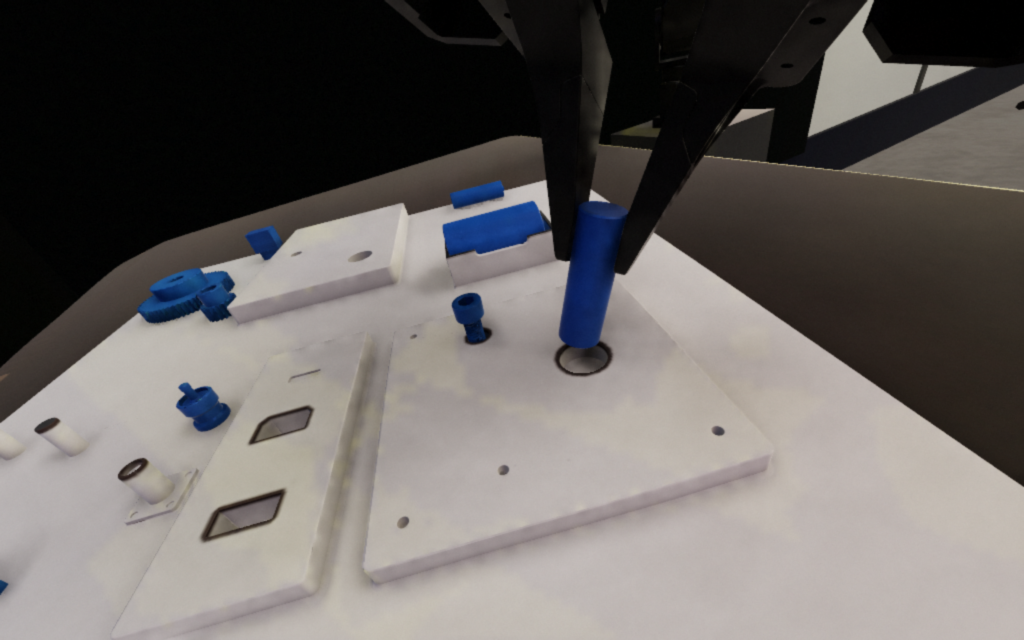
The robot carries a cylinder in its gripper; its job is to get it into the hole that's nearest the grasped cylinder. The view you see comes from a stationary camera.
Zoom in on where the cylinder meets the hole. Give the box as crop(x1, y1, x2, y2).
crop(420, 160, 680, 420)
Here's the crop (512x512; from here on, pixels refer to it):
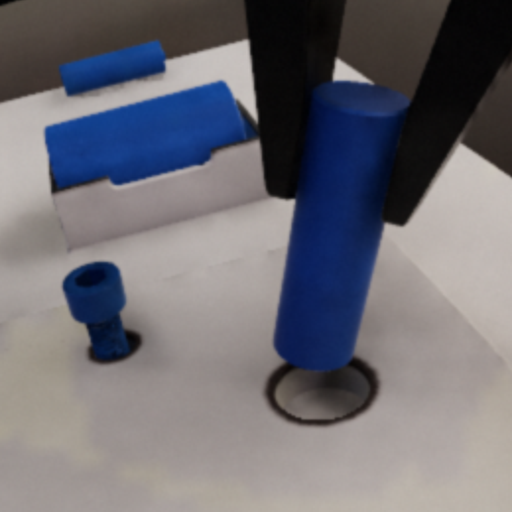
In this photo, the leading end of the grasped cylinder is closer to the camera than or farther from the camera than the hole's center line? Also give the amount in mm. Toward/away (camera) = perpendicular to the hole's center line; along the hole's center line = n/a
Farther, 4.5 mm
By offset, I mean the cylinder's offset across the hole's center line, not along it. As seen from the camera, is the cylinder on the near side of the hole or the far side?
far
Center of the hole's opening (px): [321, 386]
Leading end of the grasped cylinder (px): [312, 347]
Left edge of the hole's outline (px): [273, 391]
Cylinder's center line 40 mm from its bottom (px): [351, 150]
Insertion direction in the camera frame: [0.20, 0.81, 0.55]
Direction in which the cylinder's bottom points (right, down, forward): [-0.06, 0.82, 0.57]
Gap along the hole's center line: 6.1 mm
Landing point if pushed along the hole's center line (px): [315, 372]
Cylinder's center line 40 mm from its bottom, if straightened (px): [288, 154]
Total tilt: 14.6 deg
